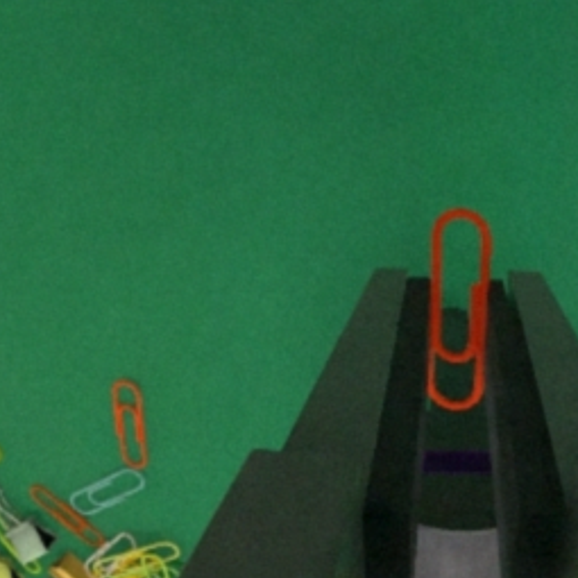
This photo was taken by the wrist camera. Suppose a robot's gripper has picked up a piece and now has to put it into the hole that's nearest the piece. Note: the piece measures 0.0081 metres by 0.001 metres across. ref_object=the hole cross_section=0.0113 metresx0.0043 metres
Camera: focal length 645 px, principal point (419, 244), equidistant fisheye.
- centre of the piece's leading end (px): (452, 409)
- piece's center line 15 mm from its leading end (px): (455, 306)
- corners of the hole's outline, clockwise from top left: (421, 452), (501, 453), (503, 471), (421, 470)
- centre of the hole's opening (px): (462, 462)

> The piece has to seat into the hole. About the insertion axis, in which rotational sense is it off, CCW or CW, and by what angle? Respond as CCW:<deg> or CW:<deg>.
CW:16

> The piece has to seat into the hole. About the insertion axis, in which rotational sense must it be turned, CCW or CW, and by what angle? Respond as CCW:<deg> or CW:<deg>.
CCW:16
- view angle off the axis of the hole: 53°
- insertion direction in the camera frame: [-0.01, 0.95, 0.31]

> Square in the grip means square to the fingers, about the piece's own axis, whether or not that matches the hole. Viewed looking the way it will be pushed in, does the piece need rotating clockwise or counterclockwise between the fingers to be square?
counterclockwise

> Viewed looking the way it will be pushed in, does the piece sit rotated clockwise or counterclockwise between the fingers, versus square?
clockwise
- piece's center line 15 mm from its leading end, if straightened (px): (456, 307)
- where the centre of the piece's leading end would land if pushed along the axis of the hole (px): (450, 460)
